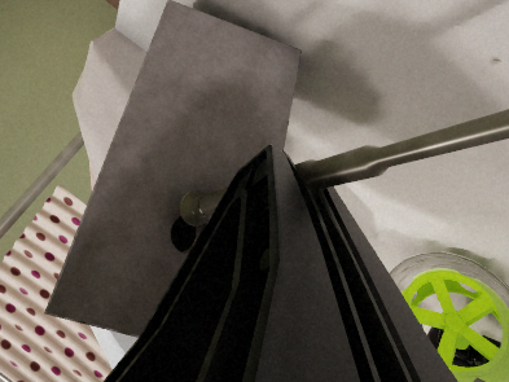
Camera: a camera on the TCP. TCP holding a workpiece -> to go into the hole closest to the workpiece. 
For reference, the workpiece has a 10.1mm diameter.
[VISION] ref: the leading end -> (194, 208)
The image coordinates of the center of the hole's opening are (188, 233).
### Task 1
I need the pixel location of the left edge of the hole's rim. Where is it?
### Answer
(170, 233)
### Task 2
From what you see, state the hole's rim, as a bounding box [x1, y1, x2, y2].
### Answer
[170, 213, 206, 253]
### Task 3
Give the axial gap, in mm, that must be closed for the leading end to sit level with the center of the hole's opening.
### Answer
Hard to tell from nearly end-on: roughly 2 to 16 mm. A side view would help.
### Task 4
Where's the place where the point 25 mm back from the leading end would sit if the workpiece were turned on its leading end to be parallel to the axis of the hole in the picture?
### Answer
(216, 202)
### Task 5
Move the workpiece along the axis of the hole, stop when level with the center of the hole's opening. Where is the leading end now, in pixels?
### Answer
(190, 209)
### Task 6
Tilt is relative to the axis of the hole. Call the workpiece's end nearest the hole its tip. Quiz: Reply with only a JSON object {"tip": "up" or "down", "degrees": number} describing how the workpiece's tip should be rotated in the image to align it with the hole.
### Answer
{"tip": "up", "degrees": 2}
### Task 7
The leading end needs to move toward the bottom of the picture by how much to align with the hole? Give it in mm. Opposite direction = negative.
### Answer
7.1
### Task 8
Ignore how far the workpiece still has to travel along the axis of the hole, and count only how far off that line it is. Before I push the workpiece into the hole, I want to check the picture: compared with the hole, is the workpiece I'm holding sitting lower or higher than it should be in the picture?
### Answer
higher
